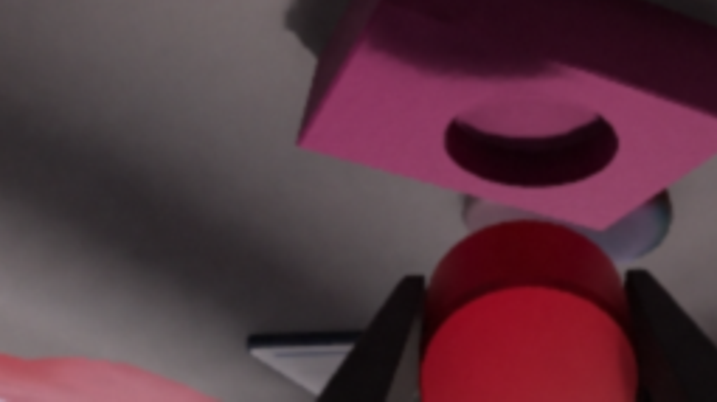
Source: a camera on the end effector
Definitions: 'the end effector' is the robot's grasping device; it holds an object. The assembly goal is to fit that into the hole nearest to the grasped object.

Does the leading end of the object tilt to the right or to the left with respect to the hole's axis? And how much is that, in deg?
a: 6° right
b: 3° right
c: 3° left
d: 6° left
c
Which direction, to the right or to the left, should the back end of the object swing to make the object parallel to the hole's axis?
left
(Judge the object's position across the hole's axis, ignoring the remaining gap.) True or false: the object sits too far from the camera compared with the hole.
False
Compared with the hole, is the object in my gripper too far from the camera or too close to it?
It's too close to the camera.
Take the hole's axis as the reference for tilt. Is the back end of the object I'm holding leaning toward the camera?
Yes.
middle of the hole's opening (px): [530, 145]
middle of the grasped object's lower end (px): [525, 310]
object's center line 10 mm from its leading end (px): [528, 359]
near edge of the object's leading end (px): [523, 219]
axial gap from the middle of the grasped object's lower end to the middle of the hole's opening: 31.5 mm
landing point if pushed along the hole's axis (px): [528, 127]
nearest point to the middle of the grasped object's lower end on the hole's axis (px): [527, 324]
